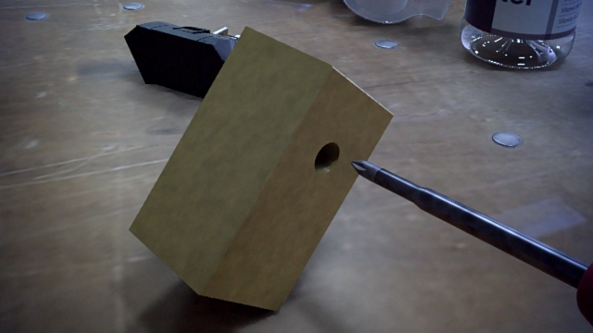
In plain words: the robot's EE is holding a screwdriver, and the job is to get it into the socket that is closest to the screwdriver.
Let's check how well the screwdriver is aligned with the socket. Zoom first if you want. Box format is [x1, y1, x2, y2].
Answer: [300, 100, 440, 240]
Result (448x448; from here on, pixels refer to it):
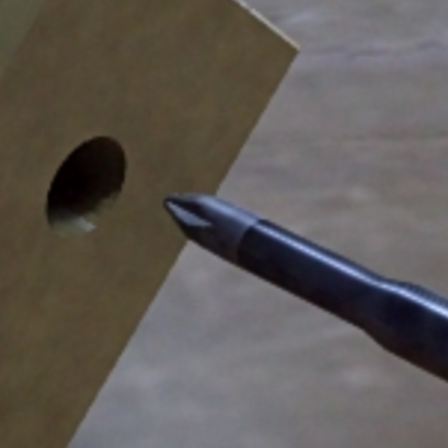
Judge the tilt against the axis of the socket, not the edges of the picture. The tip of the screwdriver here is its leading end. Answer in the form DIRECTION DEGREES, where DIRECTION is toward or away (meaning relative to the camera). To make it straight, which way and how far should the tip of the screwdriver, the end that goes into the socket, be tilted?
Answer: toward 3
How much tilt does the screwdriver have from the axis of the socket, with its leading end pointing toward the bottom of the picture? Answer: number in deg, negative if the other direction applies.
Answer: 3
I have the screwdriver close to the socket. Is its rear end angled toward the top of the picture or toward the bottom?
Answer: Top
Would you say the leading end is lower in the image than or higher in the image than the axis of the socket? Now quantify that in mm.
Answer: Higher, 3 mm
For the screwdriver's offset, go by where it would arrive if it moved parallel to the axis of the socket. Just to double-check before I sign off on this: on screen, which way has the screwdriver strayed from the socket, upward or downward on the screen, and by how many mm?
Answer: Upward, 3 mm
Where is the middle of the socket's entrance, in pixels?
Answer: (86, 187)
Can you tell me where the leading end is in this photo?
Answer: (168, 201)
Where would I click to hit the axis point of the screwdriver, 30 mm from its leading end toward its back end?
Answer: (422, 327)
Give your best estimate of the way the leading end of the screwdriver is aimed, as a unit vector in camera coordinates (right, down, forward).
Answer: [-0.66, -0.36, 0.66]
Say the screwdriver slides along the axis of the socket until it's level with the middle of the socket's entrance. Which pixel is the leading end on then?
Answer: (103, 164)
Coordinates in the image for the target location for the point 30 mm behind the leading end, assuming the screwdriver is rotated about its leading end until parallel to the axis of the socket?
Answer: (421, 346)
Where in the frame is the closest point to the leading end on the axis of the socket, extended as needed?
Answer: (151, 225)
